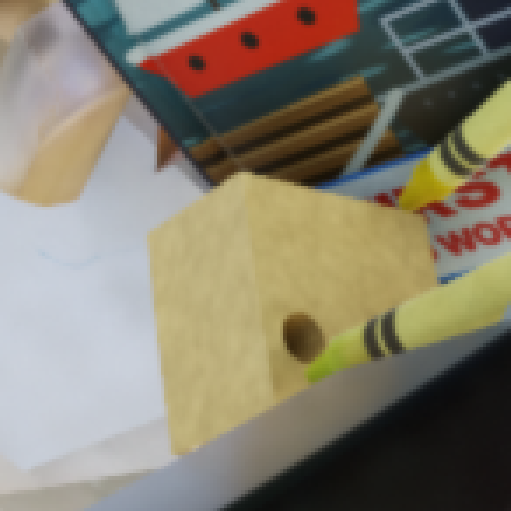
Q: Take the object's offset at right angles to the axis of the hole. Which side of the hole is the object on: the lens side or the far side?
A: the lens side
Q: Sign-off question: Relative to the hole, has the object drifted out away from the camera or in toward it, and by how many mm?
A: In toward the camera, 5.4 mm
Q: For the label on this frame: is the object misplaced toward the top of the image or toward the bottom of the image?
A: Bottom
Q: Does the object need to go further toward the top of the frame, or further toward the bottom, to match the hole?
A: Further toward the top
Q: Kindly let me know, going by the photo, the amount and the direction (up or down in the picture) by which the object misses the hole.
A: Down, 5.9 mm
